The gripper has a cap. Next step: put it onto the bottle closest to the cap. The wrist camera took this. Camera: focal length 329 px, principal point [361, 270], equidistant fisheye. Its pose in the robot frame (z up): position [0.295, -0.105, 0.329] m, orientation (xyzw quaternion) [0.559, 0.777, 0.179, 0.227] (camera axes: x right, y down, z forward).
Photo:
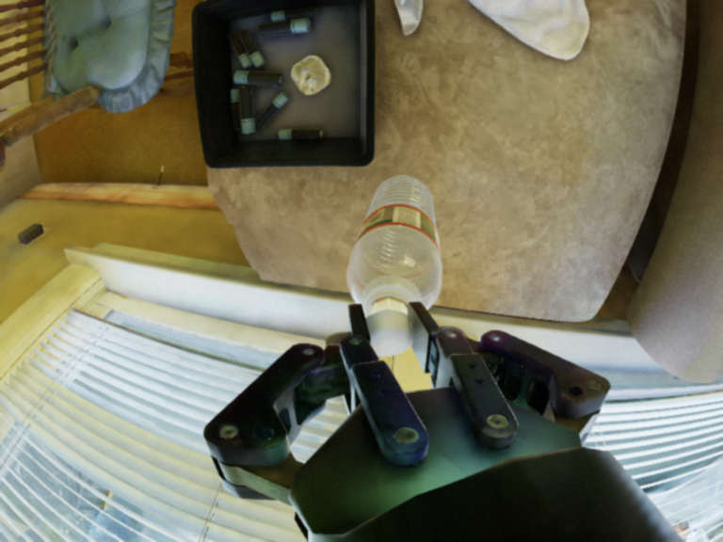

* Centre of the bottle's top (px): [388, 322]
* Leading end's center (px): [385, 326]
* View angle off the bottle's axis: 42 deg
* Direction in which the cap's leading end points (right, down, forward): [-0.09, -0.69, 0.72]
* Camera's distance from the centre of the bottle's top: 18.1 cm
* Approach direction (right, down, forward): [0.15, -0.53, 0.83]
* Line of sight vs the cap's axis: 54 deg
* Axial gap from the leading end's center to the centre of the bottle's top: 7 mm
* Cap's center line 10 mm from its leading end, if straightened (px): [383, 340]
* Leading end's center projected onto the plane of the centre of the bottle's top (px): [386, 318]
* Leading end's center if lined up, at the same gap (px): [387, 331]
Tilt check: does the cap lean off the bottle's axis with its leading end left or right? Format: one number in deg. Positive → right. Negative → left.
-14
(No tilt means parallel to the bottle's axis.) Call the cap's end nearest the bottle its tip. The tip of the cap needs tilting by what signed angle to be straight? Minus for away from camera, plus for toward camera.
-11°
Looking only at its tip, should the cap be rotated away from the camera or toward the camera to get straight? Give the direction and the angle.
Away from the camera, 11°
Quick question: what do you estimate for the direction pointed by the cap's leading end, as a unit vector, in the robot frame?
[-0.12, -0.28, -0.95]
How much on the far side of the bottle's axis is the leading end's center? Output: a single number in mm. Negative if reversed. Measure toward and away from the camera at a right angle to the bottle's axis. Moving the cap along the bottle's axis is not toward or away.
-3
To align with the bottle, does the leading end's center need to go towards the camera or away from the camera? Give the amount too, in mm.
Away, 3 mm
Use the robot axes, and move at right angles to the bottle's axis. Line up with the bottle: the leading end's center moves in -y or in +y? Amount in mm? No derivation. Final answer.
+y, 2 mm
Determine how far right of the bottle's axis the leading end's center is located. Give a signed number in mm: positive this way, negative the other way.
-1
